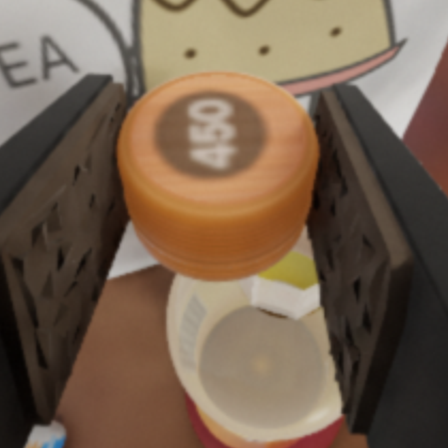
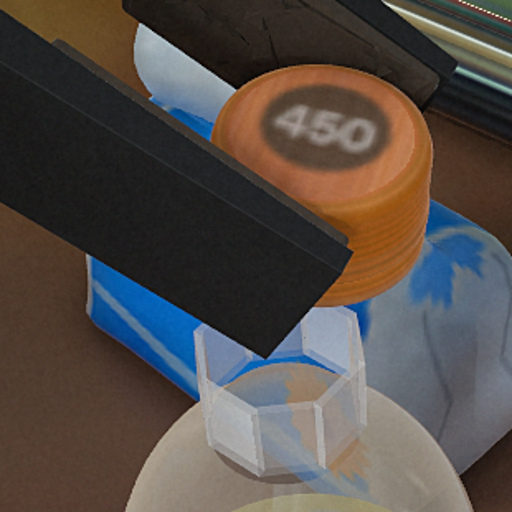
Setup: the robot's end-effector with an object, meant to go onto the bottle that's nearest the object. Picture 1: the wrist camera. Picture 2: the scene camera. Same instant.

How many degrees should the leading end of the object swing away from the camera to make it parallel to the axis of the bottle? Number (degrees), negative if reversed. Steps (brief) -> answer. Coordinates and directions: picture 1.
If it were straight, the object would be seen about 29° from end-on
It's seen about 34° from end-on
Its tail end leans 34 - 29 = 5° away from the camera, so its leading end points toward the camera
Final answer: 5
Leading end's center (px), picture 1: (219, 202)
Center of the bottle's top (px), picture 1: (294, 233)
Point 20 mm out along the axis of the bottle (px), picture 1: (307, 182)
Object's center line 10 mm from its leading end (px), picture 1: (219, 168)
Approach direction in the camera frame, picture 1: [-0.02, 0.51, 0.86]
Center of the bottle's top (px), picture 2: (278, 347)
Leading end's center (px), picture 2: (317, 227)
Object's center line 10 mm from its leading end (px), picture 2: (320, 178)
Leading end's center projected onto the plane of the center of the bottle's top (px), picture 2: (320, 280)
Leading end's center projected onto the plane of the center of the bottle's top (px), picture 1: (221, 228)
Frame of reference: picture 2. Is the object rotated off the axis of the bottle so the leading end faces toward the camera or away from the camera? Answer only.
Away
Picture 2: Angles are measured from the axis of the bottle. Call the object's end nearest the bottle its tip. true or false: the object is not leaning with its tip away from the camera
false
